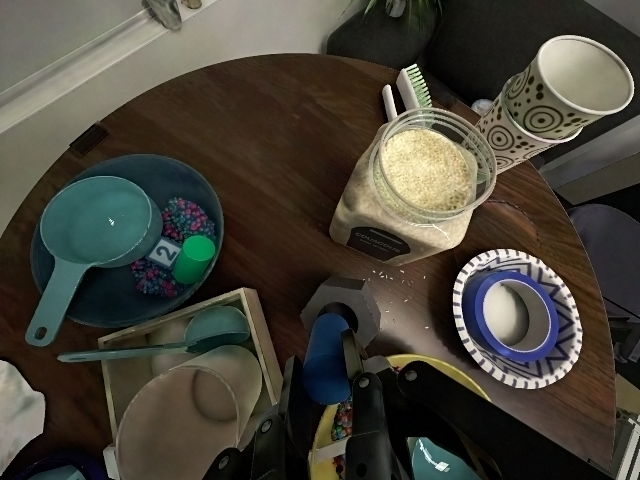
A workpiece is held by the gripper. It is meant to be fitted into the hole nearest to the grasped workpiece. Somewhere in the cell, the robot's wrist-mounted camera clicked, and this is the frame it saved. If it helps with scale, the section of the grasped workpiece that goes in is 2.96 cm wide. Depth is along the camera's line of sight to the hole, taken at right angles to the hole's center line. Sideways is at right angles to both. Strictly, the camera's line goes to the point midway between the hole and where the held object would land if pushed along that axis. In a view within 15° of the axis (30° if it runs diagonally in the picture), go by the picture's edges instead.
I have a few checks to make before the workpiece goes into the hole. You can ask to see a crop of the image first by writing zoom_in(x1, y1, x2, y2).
zoom_in(260, 260, 400, 400)
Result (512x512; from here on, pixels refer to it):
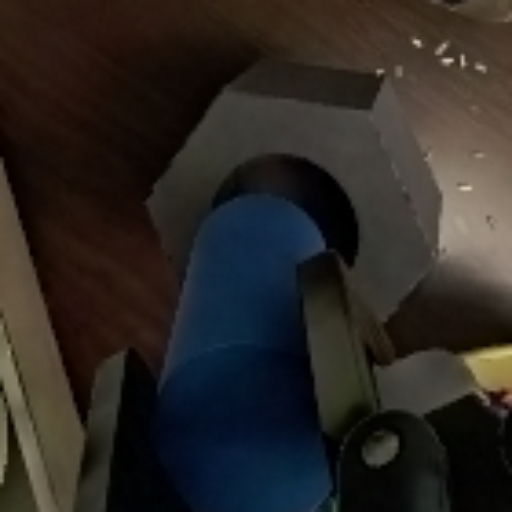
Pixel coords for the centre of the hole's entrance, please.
(282, 228)
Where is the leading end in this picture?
(259, 258)
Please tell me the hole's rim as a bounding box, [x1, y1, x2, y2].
[210, 153, 359, 303]
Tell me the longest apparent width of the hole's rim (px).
158
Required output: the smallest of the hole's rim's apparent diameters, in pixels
141
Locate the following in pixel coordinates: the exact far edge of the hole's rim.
(247, 290)
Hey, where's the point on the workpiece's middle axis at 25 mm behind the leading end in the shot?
(255, 318)
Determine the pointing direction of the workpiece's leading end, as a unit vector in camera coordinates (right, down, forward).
[0.08, -0.06, 0.99]
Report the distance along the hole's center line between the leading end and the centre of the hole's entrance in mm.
7.4 mm
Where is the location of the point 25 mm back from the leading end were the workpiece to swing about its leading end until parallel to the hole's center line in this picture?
(229, 311)
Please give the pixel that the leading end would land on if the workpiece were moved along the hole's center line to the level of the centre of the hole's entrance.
(267, 245)
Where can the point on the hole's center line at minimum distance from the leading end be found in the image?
(275, 241)
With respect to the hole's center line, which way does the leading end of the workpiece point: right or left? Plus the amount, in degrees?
11° left
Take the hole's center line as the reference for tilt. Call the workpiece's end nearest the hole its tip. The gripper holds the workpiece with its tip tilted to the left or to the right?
The tip is tilted to the left.
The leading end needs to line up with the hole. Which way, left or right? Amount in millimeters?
1.1 mm right
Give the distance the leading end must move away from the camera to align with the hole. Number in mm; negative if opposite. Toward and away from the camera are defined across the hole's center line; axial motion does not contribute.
-5.4
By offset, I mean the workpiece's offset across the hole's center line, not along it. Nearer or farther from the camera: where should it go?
nearer
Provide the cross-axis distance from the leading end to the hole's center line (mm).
5.5
